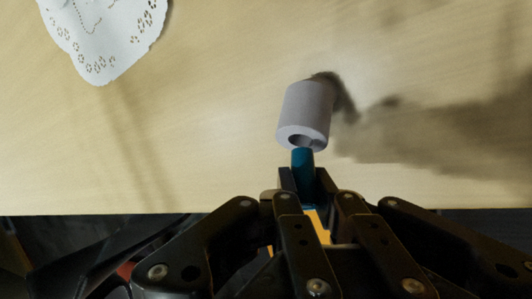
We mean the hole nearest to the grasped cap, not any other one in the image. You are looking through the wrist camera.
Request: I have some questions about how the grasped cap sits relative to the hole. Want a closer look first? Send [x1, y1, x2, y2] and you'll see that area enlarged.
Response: [250, 90, 380, 220]
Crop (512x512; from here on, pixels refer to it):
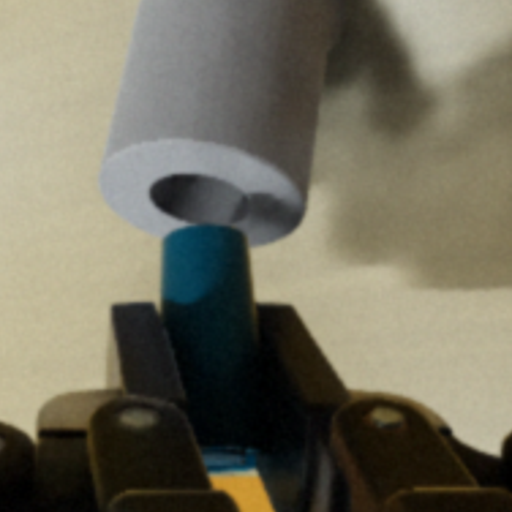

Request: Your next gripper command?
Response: Tilt the grasped cap's tail end 11 degrees to the left and 3 degrees nearer to the camera, pivoting on its leading end. Move the grasped cap 1.9 mm to the left and 3.9 mm further from the camera. Then push it straight in.

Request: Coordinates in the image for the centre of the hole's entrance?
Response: (199, 200)

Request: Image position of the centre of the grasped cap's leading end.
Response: (204, 240)

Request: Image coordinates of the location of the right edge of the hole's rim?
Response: (250, 209)

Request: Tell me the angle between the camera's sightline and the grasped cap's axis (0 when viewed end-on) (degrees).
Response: 67 degrees

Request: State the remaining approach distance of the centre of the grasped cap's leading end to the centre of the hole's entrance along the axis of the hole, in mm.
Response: 9.2 mm

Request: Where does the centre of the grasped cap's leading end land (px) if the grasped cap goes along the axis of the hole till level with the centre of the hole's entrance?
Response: (213, 191)

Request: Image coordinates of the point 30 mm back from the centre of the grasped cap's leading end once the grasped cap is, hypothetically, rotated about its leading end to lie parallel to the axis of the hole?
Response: (173, 418)
